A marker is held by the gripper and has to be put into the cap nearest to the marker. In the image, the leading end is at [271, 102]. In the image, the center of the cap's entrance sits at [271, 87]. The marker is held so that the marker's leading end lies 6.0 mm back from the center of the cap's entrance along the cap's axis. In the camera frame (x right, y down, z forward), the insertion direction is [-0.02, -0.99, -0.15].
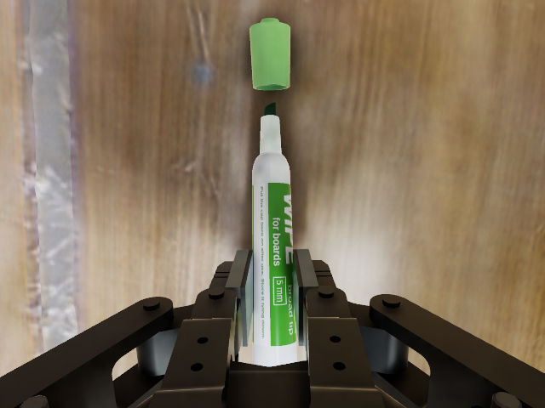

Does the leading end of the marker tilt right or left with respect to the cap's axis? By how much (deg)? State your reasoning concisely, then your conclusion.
Leading end at [271, 102]
50 mm back along its center line: [274, 217]
If it were straight, that would be at [274, 216]
The difference has a component of 0.5 px left
At about 2.29 px/mm, that's 0.5 / 2.29 = 0.2 mm
Its tail end leans asin(0.2 / 50) = 0° that way
Answer: 0°

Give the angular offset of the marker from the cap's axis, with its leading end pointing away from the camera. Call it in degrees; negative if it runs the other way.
14
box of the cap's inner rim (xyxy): [255, 84, 287, 90]
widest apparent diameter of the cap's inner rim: 31 px
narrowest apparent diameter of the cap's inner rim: 5 px
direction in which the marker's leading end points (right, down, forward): [-0.02, -0.99, 0.10]
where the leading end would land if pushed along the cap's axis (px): [271, 88]
